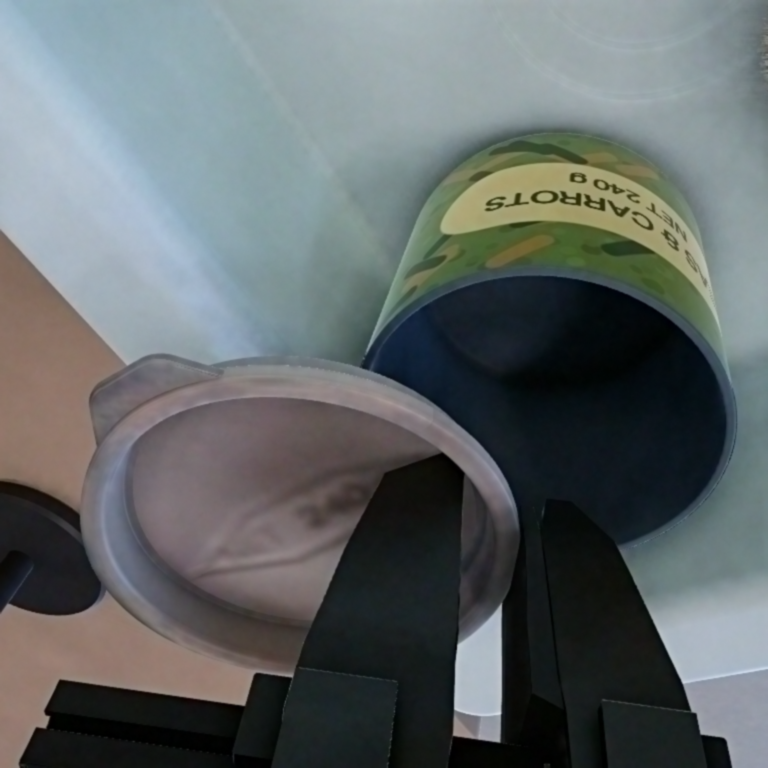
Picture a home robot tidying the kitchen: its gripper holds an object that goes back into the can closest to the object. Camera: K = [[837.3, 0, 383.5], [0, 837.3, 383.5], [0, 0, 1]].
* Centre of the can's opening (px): (535, 432)
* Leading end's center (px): (306, 505)
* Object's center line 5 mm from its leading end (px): (302, 530)
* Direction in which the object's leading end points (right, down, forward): [0.03, -0.62, 0.78]
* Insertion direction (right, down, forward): [0.20, -0.59, 0.78]
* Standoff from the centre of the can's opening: 22.8 mm
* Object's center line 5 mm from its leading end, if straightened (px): (297, 528)
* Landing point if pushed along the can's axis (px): (341, 414)
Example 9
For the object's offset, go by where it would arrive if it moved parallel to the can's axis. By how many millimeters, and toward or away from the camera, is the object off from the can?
6.5 mm away from the camera.
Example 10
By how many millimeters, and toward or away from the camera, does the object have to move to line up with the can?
6.5 mm toward the camera.
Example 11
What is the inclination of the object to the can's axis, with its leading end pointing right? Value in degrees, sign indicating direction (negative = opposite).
-10
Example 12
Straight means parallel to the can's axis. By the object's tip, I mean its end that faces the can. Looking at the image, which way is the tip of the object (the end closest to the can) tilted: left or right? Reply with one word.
left
